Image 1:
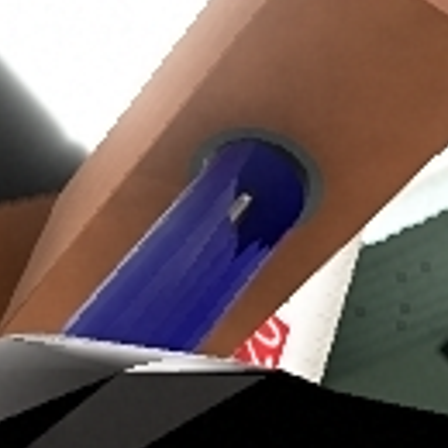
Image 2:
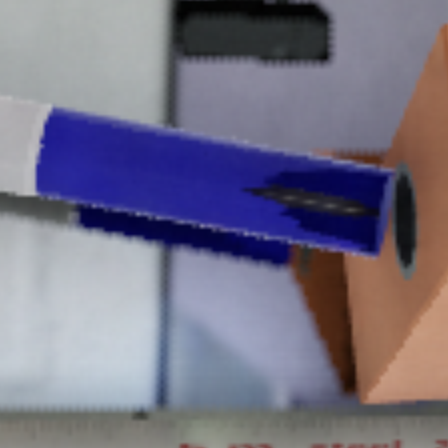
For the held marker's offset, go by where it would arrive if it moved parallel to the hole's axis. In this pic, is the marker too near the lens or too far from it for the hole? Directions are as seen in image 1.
Too near
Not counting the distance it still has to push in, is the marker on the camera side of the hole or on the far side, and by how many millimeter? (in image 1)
On the camera side, 1.7 mm.
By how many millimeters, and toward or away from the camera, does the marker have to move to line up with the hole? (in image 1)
1.7 mm away from the camera.
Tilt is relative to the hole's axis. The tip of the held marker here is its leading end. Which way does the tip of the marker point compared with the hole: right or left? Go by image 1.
Right
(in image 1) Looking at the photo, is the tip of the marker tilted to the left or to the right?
To the right.
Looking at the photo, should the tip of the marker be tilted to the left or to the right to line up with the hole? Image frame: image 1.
To the left.
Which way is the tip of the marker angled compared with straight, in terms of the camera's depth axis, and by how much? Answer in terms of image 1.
Away from the camera, 4°
